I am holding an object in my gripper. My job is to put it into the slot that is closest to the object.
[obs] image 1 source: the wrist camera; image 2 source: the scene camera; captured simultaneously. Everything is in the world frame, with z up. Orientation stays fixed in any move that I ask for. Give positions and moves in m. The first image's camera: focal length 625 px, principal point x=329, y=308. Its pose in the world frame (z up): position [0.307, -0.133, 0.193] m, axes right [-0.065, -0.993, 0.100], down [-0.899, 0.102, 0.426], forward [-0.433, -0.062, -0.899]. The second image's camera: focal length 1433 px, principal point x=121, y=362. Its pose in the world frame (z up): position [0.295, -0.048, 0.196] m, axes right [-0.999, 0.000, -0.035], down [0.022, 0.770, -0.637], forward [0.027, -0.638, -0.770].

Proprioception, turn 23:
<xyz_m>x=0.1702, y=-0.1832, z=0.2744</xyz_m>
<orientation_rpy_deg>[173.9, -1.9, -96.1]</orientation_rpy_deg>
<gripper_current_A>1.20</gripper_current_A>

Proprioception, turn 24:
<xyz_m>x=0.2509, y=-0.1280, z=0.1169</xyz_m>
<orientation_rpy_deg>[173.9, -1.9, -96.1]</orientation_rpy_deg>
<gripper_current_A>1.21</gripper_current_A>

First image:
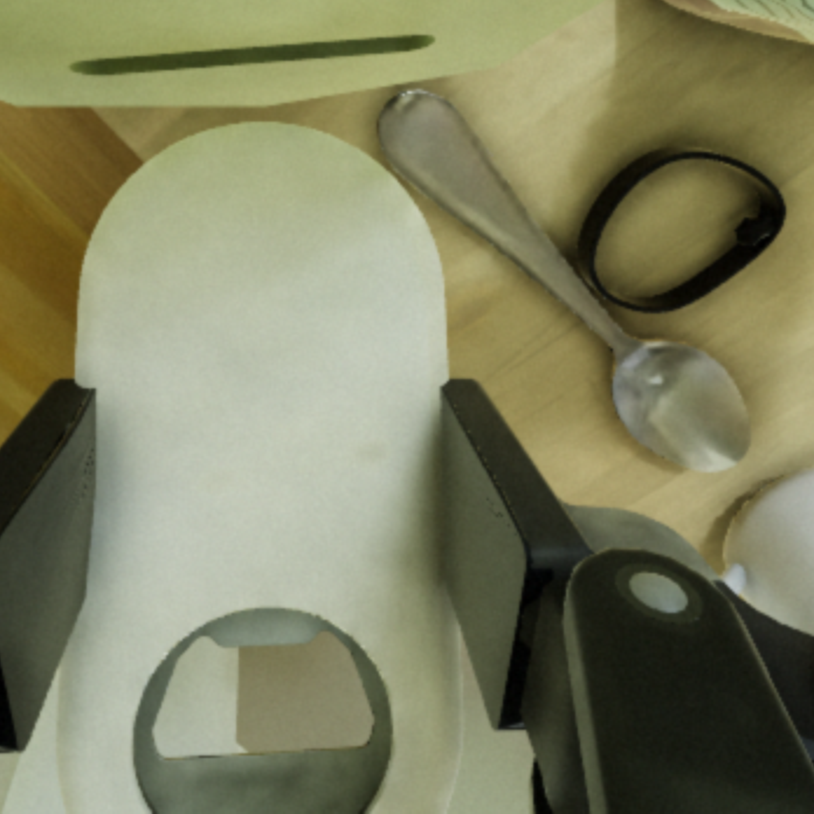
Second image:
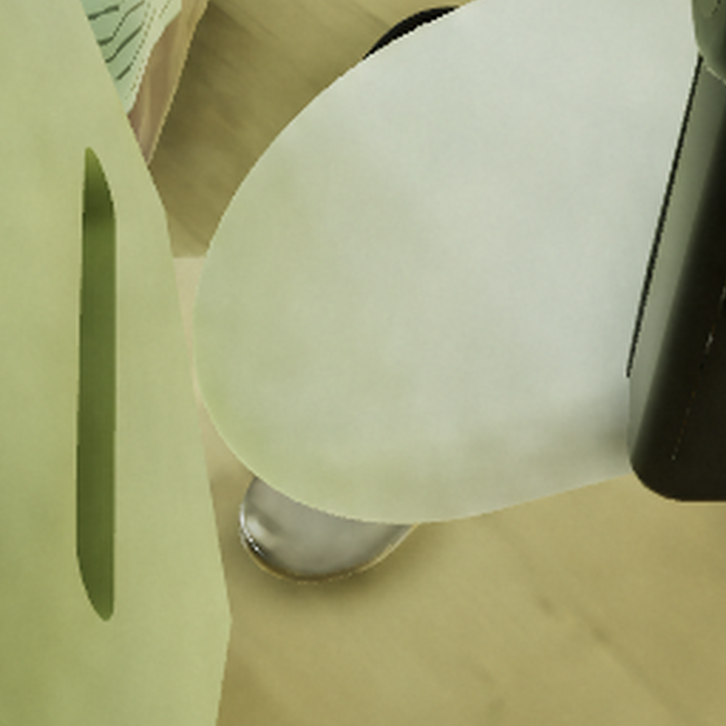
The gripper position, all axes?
x=0.2509, y=-0.1280, z=0.1169

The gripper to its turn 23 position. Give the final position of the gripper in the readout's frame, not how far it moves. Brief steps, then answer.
Now at x=0.2509, y=-0.1280, z=0.1169
Move by x=-0.0807, y=-0.0552, z=0.1575
x: 0.2509 - 0.0807 = 0.1702
y: -0.1280 - 0.0552 = -0.1832
z: 0.1169 + 0.1575 = 0.2744
Answer: x=0.1702, y=-0.1832, z=0.2744

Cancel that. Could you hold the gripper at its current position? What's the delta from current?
x=0.0000, y=0.0000, z=0.0000

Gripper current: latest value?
1.21 A
